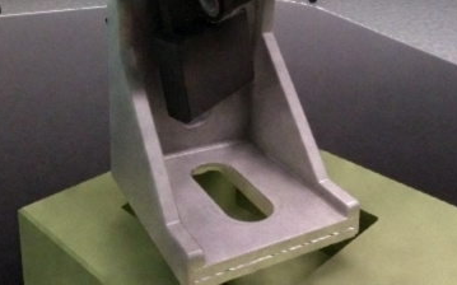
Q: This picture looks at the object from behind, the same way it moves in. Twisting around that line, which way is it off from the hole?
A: Clockwise.
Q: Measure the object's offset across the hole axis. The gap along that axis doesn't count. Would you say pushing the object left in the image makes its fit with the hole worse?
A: Yes
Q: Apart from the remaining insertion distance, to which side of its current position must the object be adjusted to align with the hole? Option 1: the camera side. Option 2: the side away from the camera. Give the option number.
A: 2
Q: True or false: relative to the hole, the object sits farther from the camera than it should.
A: False
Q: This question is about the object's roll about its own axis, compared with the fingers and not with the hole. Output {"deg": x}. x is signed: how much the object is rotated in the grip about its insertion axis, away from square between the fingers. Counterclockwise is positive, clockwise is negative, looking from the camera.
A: {"deg": -16}
